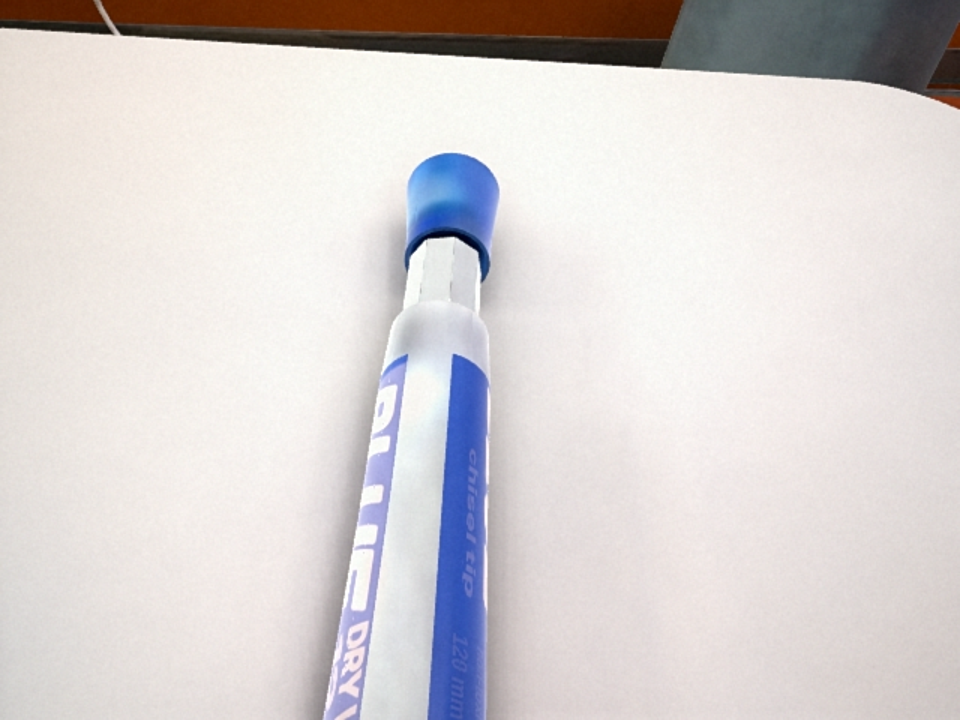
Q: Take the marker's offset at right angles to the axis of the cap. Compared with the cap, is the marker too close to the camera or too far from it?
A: Too close

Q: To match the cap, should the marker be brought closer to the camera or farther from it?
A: Farther

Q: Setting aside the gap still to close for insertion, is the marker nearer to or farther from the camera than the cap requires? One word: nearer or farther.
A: nearer
